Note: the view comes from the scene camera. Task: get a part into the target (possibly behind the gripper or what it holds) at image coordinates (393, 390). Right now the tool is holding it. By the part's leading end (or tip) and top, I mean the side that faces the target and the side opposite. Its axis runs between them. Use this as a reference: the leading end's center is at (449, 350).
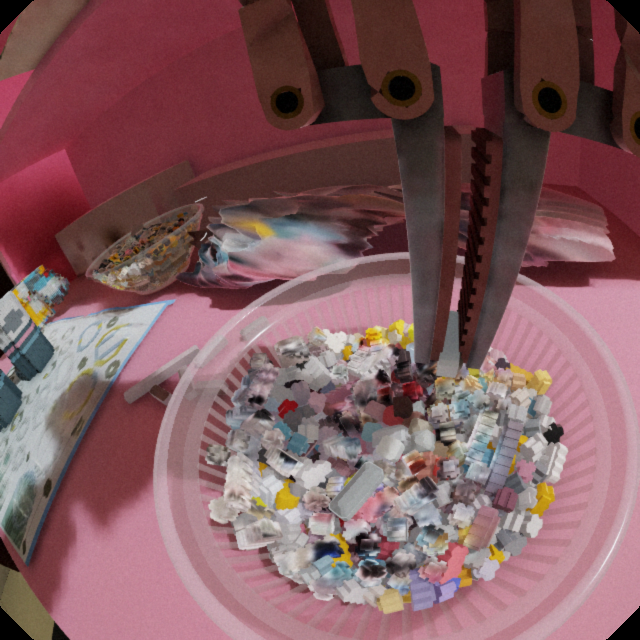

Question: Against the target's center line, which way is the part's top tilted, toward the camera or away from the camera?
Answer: Toward
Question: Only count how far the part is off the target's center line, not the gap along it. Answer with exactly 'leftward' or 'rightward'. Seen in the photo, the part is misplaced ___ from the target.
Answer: rightward
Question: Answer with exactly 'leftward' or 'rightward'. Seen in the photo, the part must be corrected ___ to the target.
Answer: leftward
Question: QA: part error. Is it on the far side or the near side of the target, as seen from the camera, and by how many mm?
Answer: Far side, 11.4 mm
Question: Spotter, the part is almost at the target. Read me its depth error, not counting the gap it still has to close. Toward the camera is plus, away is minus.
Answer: -11.4 mm
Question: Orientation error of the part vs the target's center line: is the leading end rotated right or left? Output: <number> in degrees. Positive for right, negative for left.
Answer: -3.6
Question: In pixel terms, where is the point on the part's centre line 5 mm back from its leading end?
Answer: (451, 339)
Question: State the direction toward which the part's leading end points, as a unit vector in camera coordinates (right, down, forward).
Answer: [0.19, 0.68, 0.71]
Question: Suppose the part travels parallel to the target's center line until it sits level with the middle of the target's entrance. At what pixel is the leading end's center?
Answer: (447, 360)
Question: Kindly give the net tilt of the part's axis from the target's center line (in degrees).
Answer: 6.0°
